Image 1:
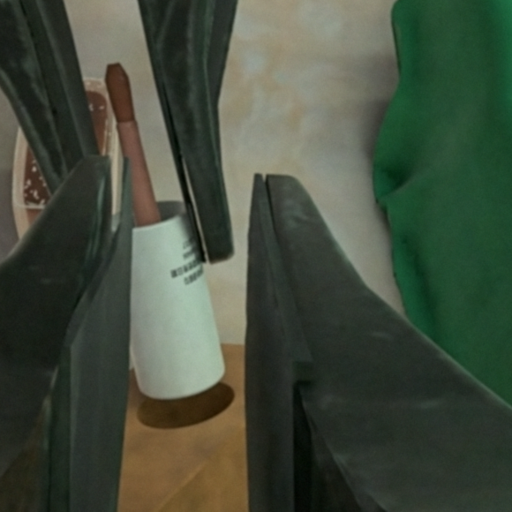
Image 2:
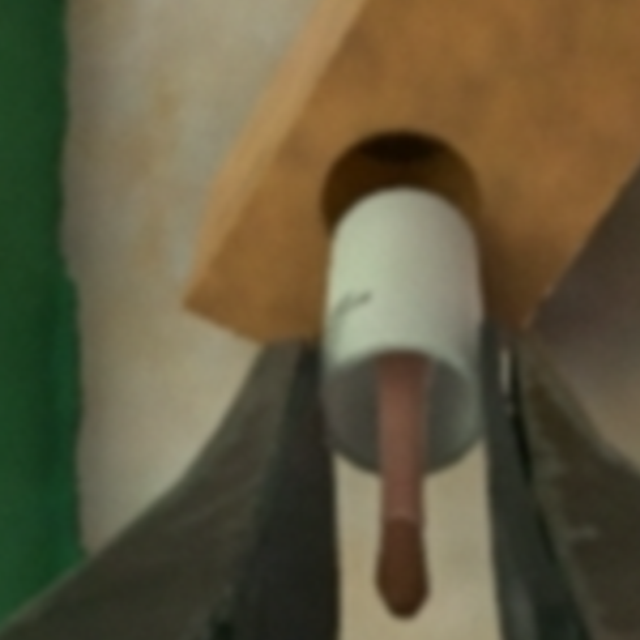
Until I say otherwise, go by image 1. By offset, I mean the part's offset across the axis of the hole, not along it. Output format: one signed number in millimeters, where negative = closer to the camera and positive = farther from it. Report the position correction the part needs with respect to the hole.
-4.6
